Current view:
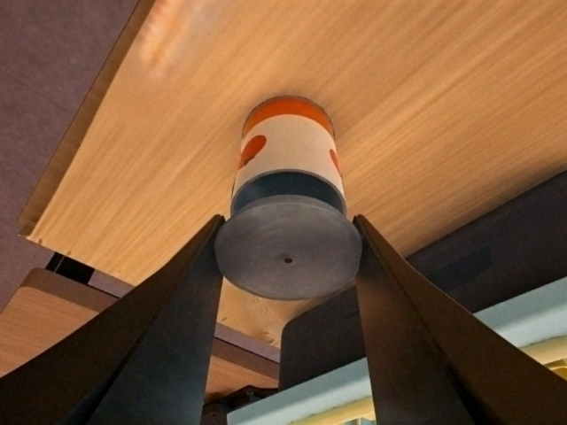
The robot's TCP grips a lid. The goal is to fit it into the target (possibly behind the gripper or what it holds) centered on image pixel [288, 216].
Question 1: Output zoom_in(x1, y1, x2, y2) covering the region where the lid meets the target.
zoom_in(150, 70, 420, 340)
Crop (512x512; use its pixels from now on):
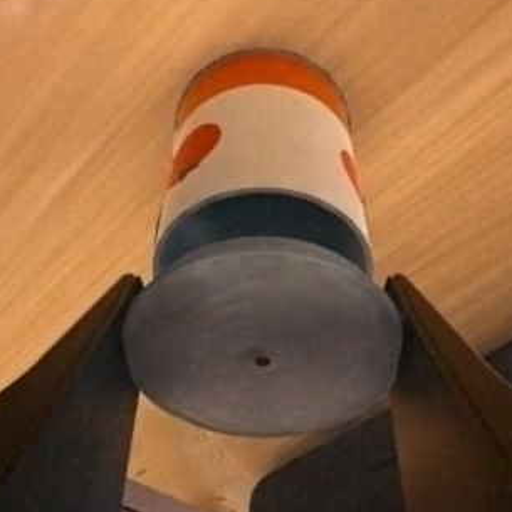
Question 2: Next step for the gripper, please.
Shift the lid 8 mm away from the viewer. Then push it straight in.
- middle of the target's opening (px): (262, 277)
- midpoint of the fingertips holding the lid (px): (256, 286)
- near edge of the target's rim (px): (262, 191)
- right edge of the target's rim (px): (367, 277)
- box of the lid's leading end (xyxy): [141, 234, 384, 400]
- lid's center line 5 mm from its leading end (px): (262, 350)
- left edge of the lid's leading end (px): (142, 327)
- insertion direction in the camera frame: [0.01, -0.68, 0.73]
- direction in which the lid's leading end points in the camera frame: [0.02, -0.68, 0.73]
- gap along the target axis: 21 mm
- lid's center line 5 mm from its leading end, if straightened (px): (262, 350)
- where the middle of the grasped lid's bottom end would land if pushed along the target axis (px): (262, 248)
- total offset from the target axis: 8 mm
